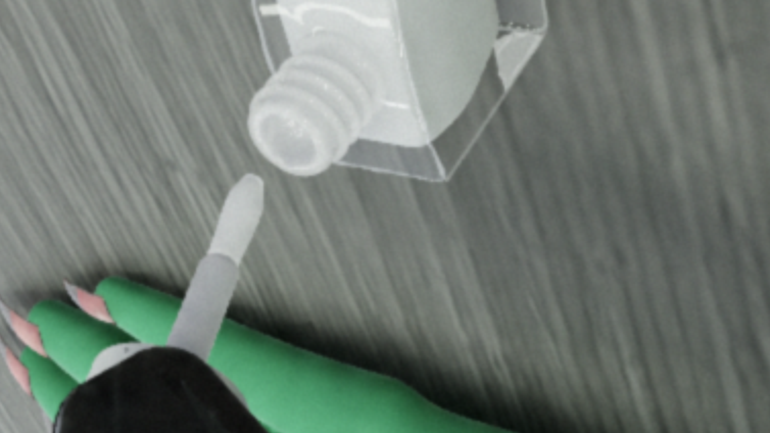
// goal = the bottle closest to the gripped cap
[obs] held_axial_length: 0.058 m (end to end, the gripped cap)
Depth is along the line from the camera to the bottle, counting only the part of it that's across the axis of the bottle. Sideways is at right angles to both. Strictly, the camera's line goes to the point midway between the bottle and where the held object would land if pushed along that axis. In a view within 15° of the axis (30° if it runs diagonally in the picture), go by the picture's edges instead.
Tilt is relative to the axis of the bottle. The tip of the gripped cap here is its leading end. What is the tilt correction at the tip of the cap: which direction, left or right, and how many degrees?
Right, 15°

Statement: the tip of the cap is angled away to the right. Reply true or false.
false
